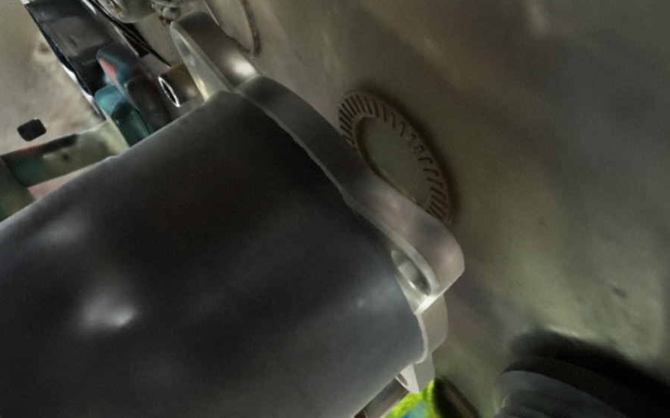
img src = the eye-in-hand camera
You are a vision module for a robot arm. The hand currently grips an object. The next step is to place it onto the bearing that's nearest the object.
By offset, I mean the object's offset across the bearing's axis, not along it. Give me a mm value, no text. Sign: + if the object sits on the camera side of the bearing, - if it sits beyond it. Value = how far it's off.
3.0

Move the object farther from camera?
Yes

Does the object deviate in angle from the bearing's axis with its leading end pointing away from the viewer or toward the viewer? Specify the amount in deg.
0.4° toward

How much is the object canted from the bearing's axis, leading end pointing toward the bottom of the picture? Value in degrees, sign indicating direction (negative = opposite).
-1.1
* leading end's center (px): (326, 210)
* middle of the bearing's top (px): (388, 164)
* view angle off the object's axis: 74.3°
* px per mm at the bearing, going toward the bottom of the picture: 2.5
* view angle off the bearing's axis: 65.9°
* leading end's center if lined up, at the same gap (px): (324, 210)
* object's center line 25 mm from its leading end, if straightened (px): (271, 249)
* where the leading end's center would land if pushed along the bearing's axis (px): (390, 163)
